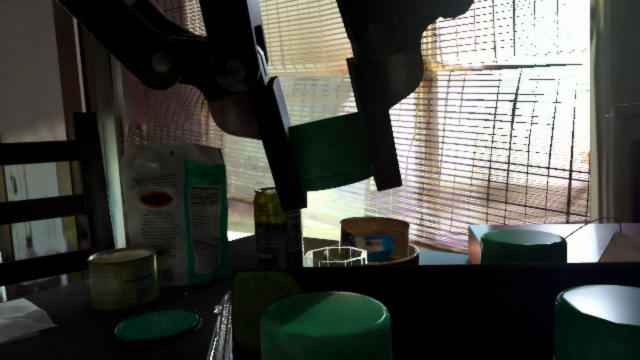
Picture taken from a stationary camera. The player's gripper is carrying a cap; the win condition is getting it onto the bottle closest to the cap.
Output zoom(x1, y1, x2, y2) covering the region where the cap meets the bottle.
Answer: zoom(210, 110, 410, 310)
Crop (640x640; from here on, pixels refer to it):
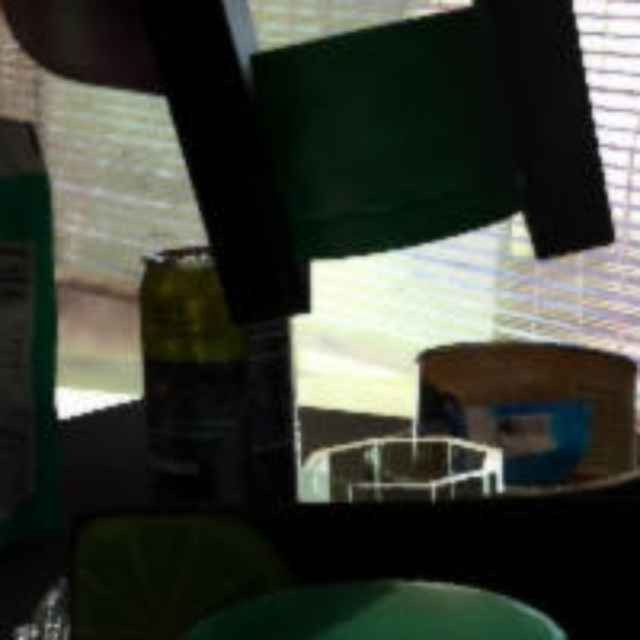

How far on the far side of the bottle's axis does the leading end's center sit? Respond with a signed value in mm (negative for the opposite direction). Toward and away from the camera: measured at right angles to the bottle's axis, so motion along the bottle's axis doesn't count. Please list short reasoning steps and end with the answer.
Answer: Leading end at (405, 230), bottle at (402, 461)
Gap along the axis ≈ 22.4 mm
Pushed straight on, it lands at (414, 455)
Its miss has a component of 4.6 px away from the camera
Scale that way ≈ 2.52 px/mm
Offset = 4.6 / 2.52 = 1.8 mm
Answer: 1.8

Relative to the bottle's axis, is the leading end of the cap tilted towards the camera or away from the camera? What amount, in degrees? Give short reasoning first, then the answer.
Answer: If it were straight, the cap would be seen about 85° from end-on
It's seen about 82° from end-on
Its tail end leans 85 - 82 = 3° towards the camera, so its leading end points away from the camera
Answer: 3° away

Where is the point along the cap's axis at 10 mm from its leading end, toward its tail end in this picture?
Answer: (383, 129)

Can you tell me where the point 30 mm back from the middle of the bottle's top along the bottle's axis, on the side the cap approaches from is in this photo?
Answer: (389, 153)

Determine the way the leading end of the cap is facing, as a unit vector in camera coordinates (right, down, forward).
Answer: [0.21, 0.97, 0.13]
